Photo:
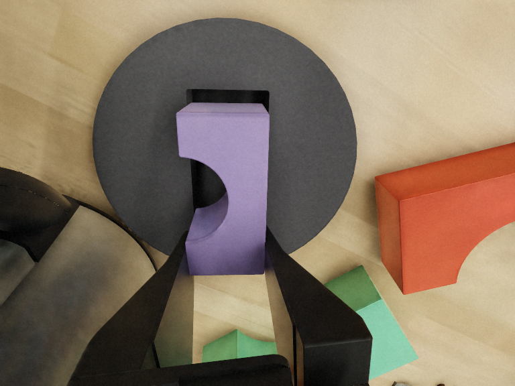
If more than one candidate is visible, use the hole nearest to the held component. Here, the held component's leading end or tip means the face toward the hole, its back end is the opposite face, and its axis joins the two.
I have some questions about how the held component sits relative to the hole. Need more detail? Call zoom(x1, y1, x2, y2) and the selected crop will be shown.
zoom(70, 30, 370, 330)
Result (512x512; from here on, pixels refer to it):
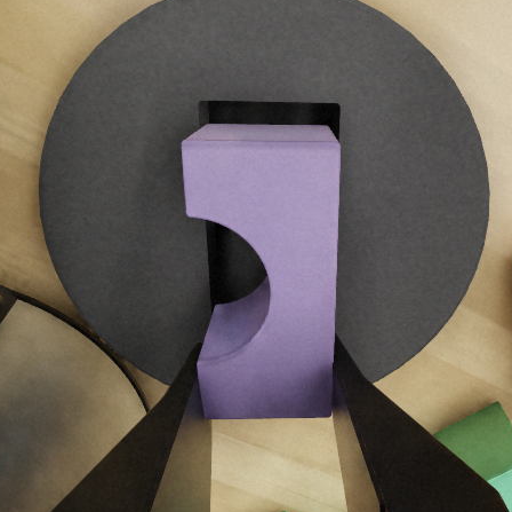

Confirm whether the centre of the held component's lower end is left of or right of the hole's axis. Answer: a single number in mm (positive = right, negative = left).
0

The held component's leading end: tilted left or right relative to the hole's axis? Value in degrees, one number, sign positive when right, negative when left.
1

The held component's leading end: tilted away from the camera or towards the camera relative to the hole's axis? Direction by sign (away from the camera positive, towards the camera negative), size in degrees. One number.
4

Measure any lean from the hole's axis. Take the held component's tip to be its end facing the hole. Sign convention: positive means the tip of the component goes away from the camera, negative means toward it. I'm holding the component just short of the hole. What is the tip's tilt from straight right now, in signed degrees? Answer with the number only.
4

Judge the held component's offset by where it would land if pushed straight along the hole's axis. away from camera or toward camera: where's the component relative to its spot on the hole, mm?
away from camera, 4 mm

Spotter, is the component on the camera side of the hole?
No

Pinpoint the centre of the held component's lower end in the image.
(269, 247)

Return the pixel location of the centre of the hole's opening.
(271, 232)

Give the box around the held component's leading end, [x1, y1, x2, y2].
[204, 123, 329, 353]

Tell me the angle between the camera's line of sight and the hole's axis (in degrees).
21

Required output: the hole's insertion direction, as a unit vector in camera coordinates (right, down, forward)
[-0.06, -0.43, 0.90]

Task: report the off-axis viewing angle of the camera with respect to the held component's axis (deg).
18

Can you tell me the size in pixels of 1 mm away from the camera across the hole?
3.0

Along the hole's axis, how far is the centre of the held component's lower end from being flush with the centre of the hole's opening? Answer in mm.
4 mm

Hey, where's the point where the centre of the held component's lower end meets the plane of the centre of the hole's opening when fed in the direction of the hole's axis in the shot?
(269, 242)

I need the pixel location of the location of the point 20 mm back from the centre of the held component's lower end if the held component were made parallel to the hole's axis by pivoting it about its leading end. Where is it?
(267, 275)
